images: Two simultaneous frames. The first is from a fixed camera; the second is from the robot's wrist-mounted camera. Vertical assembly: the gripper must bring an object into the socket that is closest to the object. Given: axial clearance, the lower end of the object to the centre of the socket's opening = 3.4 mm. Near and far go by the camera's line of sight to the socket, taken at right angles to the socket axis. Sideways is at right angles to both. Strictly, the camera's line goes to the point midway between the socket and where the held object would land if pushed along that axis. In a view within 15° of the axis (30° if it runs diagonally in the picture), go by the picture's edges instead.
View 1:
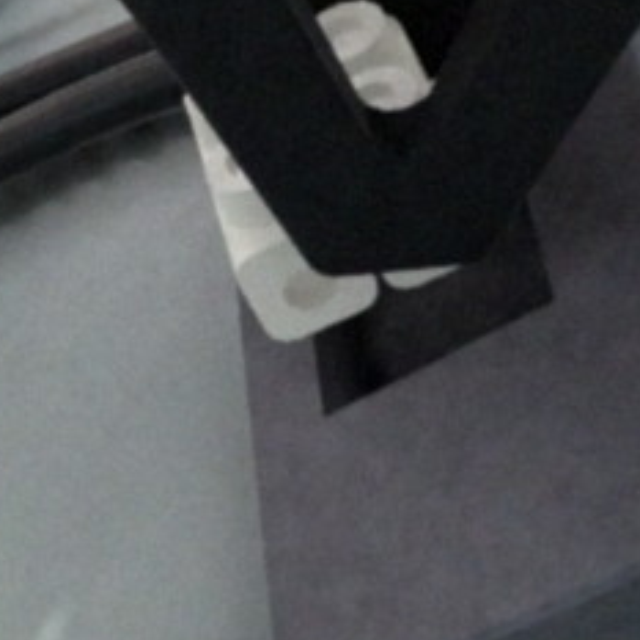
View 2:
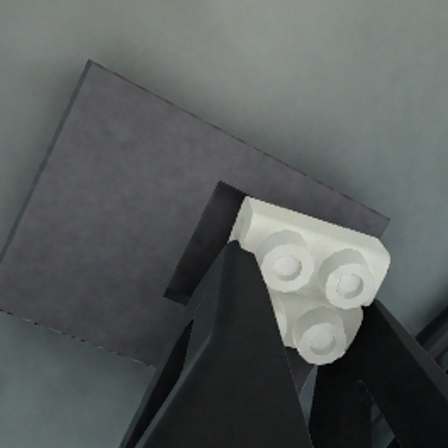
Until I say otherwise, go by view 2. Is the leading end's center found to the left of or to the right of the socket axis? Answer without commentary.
right
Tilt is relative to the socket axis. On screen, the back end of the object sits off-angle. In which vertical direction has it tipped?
Down
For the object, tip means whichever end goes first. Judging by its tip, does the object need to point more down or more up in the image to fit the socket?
down
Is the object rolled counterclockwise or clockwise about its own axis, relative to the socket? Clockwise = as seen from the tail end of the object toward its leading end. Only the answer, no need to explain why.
counterclockwise
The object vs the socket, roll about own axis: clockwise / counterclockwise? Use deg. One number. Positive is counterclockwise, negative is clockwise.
+8
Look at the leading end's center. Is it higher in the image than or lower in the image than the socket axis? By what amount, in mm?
higher, 1 mm
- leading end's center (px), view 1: (356, 212)
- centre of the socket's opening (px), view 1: (413, 252)
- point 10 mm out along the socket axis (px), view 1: (351, 187)
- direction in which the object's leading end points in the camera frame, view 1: [0.38, 0.67, 0.64]
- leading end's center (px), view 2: (290, 267)
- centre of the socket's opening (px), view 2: (255, 268)
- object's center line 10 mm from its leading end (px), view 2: (300, 294)
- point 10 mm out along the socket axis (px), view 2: (266, 281)
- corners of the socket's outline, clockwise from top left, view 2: (219, 179), (343, 242), (288, 348), (162, 296)
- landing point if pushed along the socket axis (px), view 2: (285, 263)
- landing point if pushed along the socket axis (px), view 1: (376, 232)
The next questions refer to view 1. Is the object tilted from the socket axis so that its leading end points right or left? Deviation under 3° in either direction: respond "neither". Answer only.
left
